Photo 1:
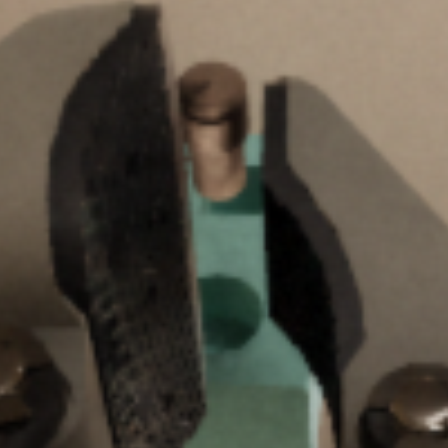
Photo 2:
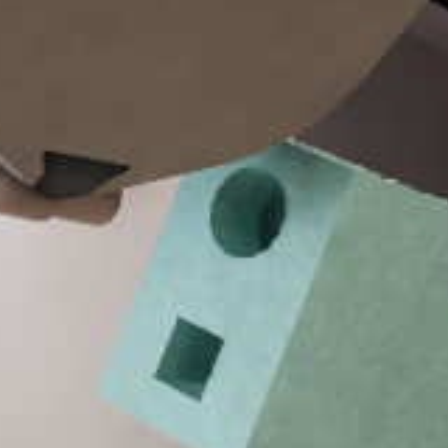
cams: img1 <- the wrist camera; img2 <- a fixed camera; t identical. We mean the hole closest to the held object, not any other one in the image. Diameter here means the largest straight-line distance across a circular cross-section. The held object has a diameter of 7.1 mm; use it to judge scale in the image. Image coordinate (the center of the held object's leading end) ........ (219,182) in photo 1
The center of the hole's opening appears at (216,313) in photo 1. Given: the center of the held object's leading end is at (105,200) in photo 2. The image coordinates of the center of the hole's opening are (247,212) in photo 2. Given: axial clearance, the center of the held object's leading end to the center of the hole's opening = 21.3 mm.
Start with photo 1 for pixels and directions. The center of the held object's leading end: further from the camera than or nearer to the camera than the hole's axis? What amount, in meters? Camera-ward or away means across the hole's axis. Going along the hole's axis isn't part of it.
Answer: 0.0027 m further

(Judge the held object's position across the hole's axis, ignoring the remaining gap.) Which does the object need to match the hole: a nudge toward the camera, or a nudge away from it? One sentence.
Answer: It needs a nudge toward the camera.

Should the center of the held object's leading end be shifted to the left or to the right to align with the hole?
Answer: left

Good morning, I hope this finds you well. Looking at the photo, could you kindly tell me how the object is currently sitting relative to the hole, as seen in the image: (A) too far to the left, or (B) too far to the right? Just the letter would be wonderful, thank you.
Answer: B

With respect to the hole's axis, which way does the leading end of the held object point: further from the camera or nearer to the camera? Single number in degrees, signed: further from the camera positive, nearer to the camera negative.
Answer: -2
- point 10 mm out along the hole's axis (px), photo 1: (209,265)
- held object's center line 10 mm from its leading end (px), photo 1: (214,122)
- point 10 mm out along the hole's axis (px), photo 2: (193,196)
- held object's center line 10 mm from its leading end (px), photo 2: (37,185)
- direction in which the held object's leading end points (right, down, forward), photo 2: [0.51, 0.23, 0.83]
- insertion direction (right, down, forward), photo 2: [0.49, 0.25, 0.83]
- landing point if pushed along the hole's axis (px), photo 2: (228,233)
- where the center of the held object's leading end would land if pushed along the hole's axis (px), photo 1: (231,291)

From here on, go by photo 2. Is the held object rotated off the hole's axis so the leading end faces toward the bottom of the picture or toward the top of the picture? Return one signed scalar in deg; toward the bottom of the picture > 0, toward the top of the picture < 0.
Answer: -2
